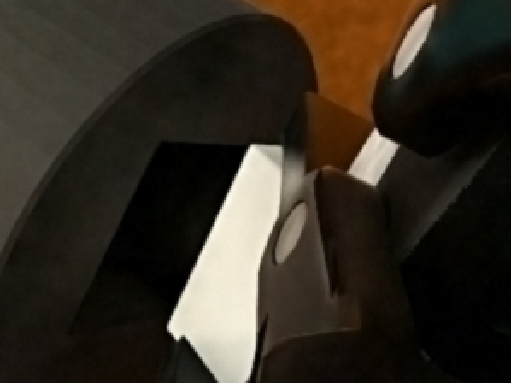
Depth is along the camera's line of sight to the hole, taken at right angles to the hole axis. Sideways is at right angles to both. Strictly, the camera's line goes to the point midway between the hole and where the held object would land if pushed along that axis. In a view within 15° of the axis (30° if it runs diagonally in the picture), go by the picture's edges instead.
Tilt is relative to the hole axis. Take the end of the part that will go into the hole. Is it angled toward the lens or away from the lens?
Away from the lens
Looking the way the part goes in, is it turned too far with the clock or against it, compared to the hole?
Against it
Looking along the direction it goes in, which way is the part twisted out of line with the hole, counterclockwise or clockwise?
It's twisted 7.0° counterclockwise out of line.
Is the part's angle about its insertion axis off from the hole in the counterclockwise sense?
Yes.
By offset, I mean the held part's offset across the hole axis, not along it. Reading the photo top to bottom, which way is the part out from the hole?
Toward the top
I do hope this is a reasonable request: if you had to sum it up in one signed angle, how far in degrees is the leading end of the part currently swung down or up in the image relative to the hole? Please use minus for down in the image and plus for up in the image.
+7.9°
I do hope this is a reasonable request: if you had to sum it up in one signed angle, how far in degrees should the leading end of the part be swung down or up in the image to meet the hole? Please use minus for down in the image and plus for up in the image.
-7.9°
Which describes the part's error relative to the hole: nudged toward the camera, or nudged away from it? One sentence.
It's nudged away from the camera.
